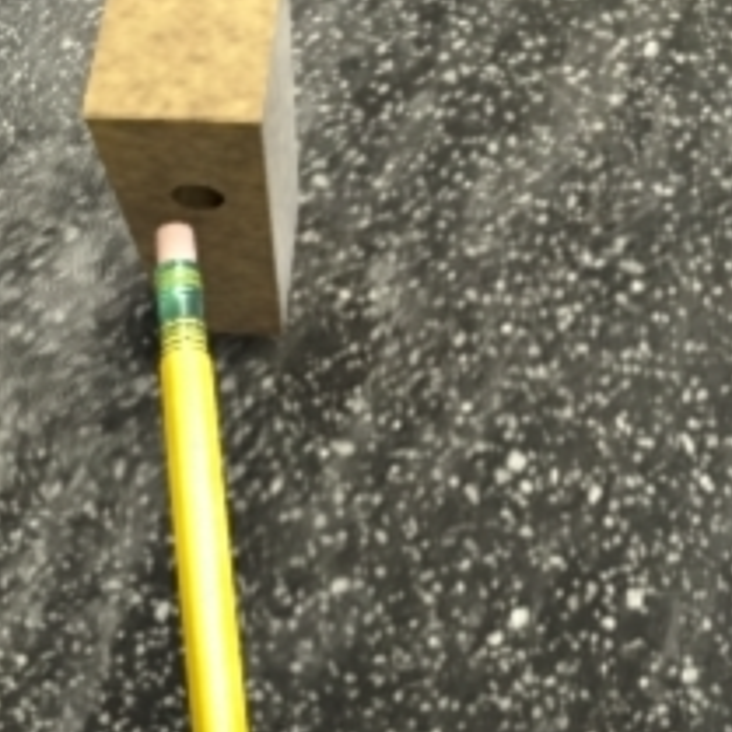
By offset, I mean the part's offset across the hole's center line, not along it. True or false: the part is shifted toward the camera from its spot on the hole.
False
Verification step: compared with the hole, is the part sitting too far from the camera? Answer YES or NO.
YES
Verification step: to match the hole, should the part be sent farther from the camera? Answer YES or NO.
NO
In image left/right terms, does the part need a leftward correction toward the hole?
No
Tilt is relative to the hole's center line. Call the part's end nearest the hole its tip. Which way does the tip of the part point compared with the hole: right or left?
Left
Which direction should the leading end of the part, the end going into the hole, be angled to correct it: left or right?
right
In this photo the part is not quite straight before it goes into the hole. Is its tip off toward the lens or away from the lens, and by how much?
Away from the lens, 5°
